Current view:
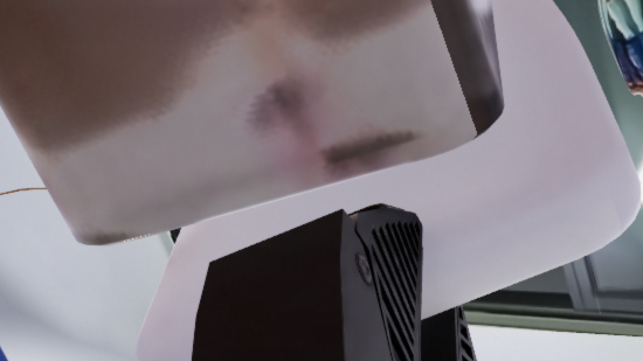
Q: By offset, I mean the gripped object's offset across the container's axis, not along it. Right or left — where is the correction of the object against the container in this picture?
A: Left
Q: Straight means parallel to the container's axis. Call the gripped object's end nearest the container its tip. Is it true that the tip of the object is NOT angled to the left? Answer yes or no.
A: no
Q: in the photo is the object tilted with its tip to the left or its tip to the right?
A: left
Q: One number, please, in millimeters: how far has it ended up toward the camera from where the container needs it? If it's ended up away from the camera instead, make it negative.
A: +7.1 mm
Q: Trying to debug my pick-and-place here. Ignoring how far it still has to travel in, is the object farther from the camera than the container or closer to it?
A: Closer
